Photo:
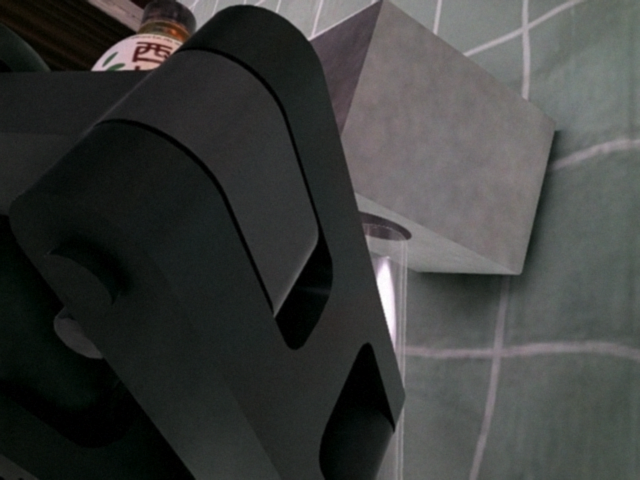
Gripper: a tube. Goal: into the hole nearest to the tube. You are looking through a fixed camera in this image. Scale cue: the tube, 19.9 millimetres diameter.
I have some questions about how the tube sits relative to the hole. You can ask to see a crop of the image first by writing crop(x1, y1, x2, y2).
crop(300, 160, 440, 300)
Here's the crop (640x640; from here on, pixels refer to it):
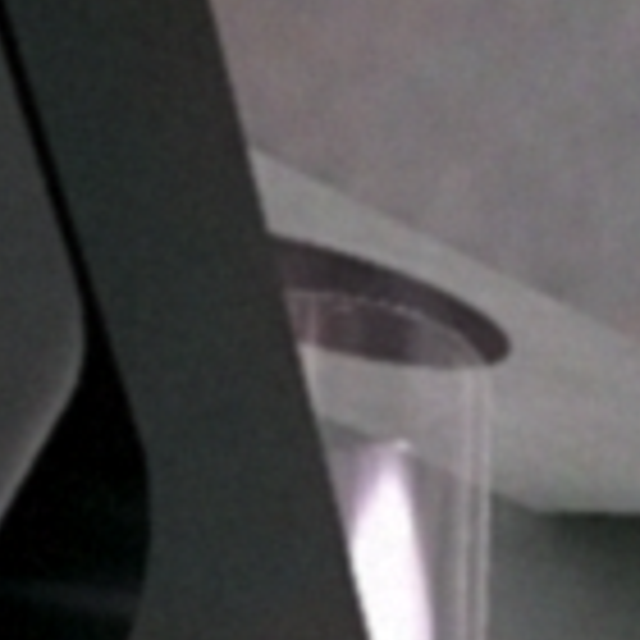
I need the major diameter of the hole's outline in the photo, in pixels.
399 px
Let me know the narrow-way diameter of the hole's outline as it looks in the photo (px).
99 px
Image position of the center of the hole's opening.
(316, 299)
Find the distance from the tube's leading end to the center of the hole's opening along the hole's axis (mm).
3.9 mm
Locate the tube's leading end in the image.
(298, 372)
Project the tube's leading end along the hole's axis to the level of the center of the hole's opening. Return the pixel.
(318, 302)
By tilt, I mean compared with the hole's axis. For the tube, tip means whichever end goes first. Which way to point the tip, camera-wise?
Toward the camera.
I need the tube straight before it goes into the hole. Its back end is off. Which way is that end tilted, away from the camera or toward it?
Toward the camera.
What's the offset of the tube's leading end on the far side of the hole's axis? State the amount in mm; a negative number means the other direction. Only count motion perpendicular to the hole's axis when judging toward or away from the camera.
0.5
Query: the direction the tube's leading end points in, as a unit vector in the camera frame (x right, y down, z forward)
[0.08, -0.91, 0.41]
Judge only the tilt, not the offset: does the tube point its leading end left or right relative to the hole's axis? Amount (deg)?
Left, 11.9°
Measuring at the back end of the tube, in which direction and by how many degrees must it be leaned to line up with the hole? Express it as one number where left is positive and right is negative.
+11.9°
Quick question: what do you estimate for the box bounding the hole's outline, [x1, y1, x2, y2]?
[126, 224, 511, 369]
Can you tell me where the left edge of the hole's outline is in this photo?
(125, 244)
